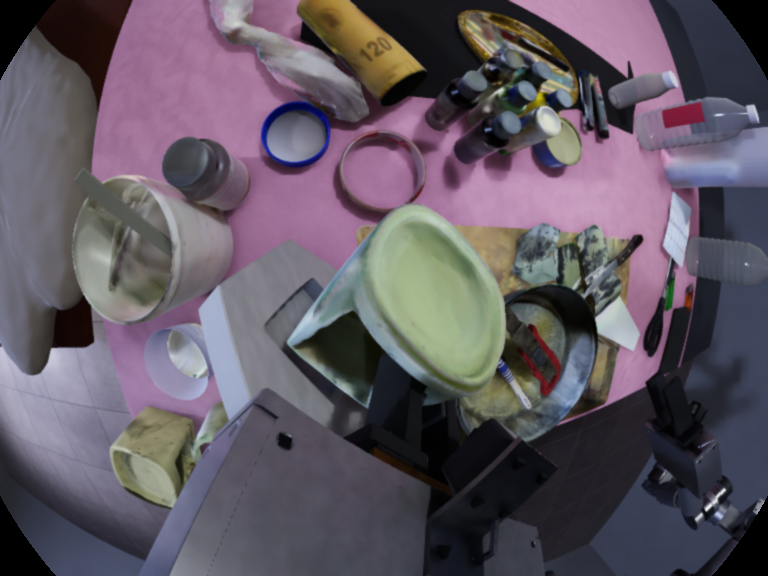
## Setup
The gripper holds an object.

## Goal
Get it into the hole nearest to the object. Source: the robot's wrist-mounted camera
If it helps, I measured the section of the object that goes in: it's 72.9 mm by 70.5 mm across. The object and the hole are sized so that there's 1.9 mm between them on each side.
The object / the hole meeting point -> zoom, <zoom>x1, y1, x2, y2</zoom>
<zoom>210, 170, 600, 560</zoom>
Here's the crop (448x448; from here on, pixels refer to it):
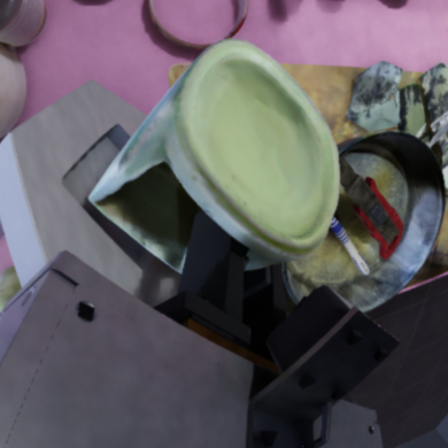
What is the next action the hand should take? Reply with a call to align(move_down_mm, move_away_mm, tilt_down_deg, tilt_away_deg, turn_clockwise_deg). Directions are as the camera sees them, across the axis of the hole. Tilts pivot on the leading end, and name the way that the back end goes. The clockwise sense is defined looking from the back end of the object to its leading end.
align(-10.9, 7.6, 0, 17, 5)
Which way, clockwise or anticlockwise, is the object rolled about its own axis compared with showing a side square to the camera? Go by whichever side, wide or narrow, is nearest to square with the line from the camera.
Anticlockwise
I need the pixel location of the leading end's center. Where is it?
(163, 194)
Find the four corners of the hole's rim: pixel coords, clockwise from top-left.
(56, 177), (118, 120), (183, 200), (144, 273)
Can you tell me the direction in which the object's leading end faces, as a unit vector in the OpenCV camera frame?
[-0.58, 0.37, 0.72]
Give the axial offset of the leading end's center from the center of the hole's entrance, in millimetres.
30 mm
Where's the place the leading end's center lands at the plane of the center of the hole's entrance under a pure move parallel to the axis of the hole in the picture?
(130, 210)
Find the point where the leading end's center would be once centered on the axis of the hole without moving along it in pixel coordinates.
(162, 173)
